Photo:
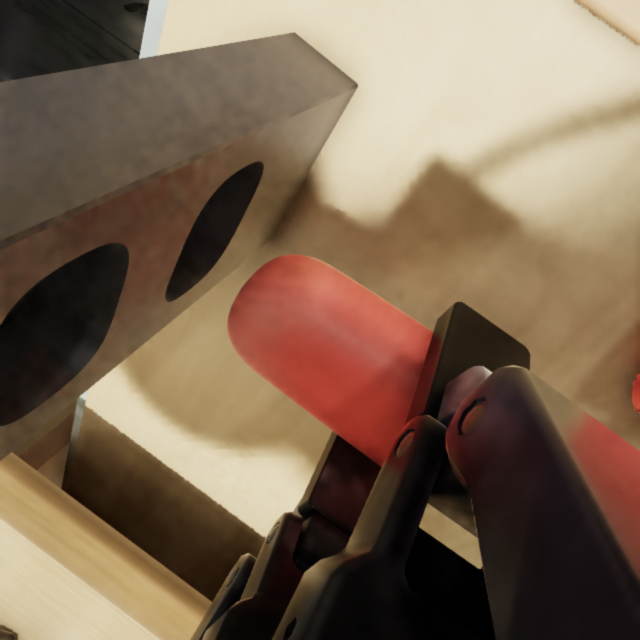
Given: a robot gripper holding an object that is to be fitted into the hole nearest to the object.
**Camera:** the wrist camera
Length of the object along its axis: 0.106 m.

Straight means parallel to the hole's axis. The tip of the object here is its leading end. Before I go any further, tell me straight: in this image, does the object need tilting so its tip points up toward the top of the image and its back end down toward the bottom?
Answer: Yes

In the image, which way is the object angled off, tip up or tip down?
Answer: Tip down

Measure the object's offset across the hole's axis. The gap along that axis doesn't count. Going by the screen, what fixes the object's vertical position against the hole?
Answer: Bring it higher

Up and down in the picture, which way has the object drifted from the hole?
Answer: Down

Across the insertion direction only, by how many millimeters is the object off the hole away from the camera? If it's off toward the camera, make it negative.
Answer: +9 mm

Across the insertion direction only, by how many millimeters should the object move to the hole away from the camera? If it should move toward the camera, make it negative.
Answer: -9 mm

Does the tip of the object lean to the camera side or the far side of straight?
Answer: It leans to the camera side, by 4°.

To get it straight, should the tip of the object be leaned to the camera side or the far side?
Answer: Lean it 4° to the far side.
